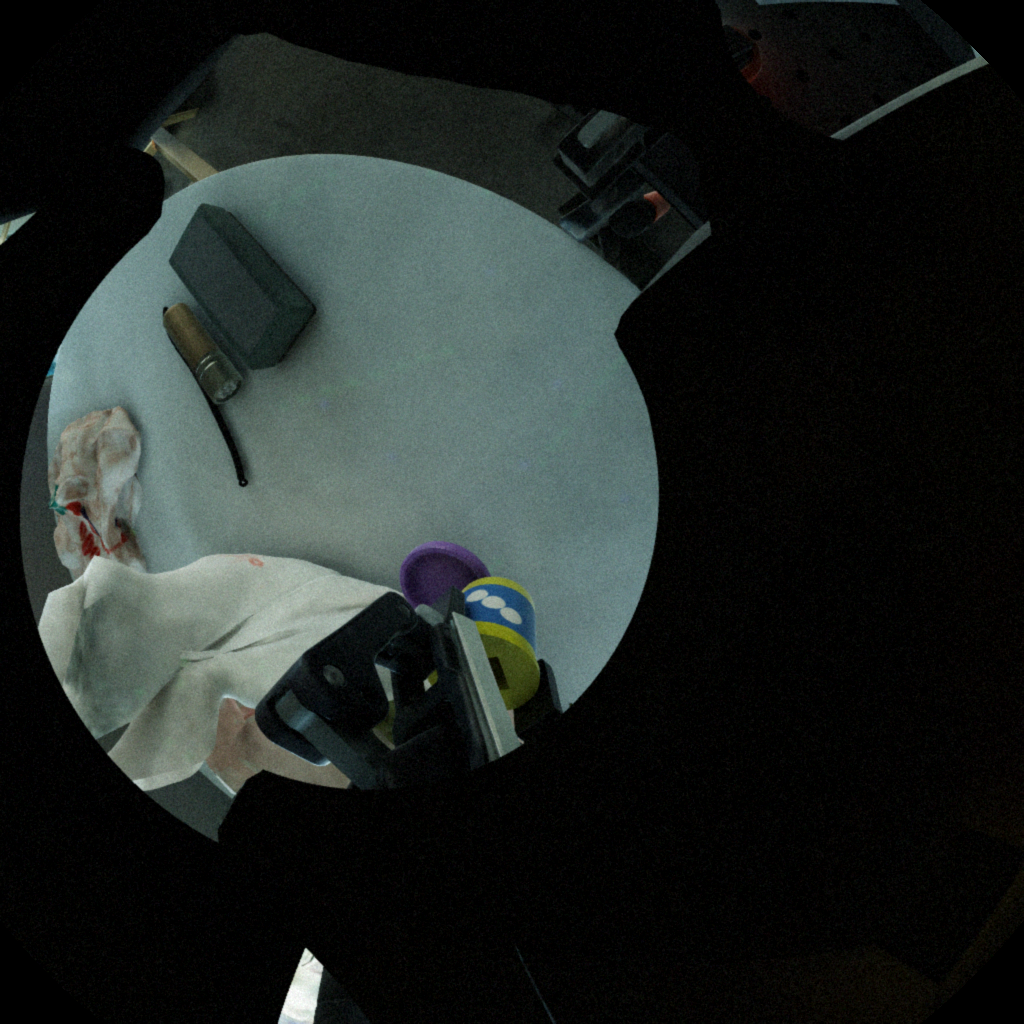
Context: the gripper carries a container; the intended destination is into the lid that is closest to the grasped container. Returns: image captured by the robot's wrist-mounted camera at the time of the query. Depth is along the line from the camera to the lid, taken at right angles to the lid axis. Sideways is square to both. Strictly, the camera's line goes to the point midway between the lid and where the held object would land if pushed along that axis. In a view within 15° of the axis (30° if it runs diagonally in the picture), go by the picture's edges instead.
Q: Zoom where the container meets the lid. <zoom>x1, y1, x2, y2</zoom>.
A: <zoom>250, 450, 610, 810</zoom>
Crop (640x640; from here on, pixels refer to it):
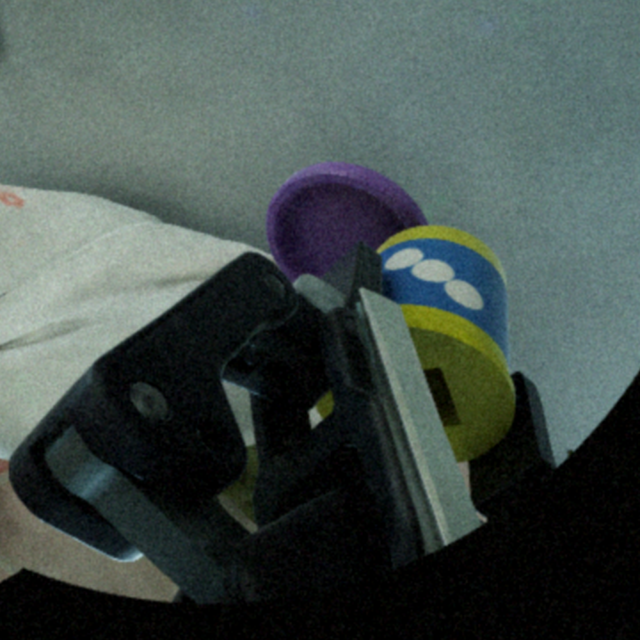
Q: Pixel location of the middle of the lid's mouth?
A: (344, 248)
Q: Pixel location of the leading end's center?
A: (438, 279)
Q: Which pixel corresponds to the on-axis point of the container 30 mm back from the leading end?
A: (424, 350)
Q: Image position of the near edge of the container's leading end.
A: (469, 229)
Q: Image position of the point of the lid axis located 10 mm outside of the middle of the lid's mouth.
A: (331, 267)
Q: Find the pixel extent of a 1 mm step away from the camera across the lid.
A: 2.7
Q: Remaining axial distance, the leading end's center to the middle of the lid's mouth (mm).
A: 4.9 mm
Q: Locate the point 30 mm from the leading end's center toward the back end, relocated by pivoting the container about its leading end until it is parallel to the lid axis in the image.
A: (407, 345)
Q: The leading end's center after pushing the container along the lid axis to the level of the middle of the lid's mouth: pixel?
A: (442, 269)
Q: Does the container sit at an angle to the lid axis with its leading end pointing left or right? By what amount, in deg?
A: left, 8°
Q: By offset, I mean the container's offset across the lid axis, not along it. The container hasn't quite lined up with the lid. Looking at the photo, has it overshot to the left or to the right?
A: It has overshot to the right.
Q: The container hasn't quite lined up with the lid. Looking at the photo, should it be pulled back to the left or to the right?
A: It should be pulled back to the left.
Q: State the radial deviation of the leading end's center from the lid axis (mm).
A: 29.7 mm
